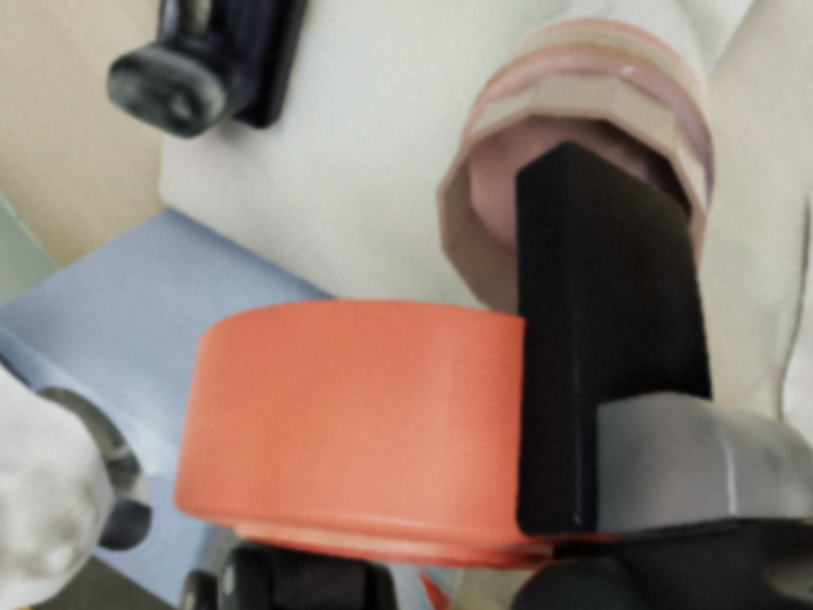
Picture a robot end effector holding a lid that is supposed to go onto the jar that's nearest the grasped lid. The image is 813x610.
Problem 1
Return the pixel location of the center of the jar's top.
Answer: (567, 235)
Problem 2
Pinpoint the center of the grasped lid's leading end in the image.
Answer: (418, 390)
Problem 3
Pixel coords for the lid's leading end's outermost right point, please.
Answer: (631, 406)
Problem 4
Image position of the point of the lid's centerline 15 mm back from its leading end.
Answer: (406, 509)
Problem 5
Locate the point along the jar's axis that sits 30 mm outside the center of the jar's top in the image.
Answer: (532, 352)
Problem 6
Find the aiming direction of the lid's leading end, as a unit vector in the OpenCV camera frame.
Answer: [0.10, -0.86, 0.50]
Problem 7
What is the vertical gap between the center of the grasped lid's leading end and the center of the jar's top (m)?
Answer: 0.0437 m
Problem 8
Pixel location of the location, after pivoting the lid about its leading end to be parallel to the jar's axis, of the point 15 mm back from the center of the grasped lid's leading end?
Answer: (372, 484)
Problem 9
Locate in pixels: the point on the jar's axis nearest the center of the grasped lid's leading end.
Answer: (507, 426)
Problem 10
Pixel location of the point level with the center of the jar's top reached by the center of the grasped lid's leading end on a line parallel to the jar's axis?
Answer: (503, 211)
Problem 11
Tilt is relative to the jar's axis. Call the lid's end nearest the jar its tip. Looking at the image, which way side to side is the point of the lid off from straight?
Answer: Left
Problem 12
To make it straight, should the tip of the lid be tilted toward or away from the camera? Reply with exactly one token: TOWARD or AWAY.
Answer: AWAY
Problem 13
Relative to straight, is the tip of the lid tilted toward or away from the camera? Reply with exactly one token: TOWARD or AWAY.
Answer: TOWARD
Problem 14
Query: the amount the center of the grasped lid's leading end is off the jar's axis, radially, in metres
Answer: 0.0119 m
